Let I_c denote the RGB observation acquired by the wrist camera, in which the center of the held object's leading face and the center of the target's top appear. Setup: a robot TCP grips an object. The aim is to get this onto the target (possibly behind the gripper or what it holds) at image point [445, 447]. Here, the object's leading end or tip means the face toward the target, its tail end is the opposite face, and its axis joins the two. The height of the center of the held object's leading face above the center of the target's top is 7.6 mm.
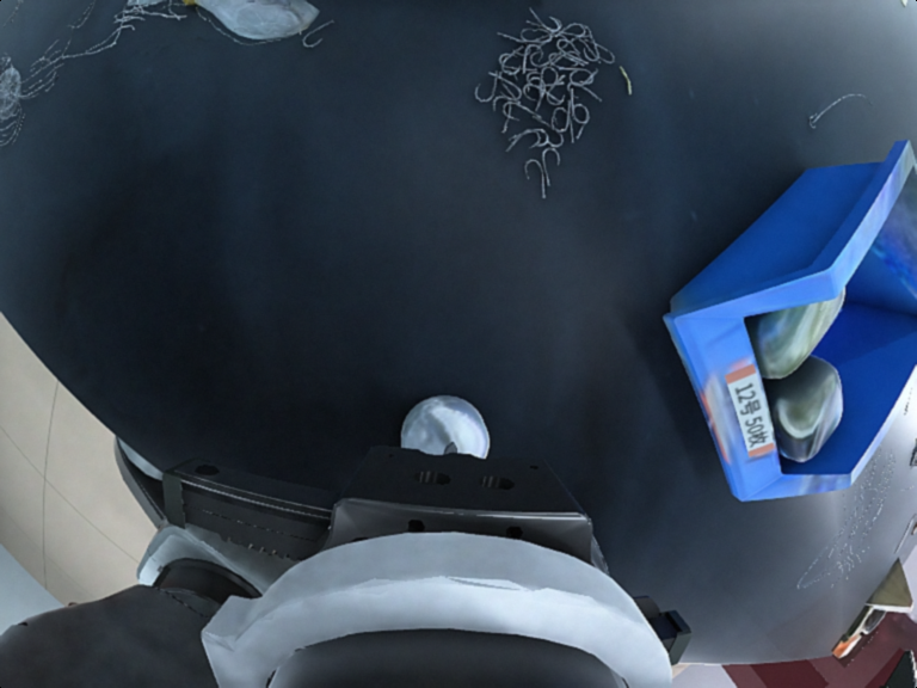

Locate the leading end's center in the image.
x=447, y=461
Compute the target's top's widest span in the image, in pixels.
86 px
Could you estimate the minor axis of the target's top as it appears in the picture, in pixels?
76 px
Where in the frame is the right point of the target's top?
x=488, y=439
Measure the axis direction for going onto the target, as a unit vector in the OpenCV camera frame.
[-0.12, -0.22, 0.97]
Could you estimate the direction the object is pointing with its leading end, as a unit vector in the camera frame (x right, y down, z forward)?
[0.01, -0.21, 0.98]
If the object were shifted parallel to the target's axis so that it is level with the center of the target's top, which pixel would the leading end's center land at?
x=445, y=452
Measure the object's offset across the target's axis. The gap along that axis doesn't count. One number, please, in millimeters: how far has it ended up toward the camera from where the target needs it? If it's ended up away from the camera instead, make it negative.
-3 mm
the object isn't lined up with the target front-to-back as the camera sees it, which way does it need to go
forward, toward the camera
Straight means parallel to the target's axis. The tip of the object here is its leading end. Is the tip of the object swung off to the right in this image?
Yes.
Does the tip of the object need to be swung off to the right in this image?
No.
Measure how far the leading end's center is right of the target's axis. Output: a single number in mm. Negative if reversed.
0
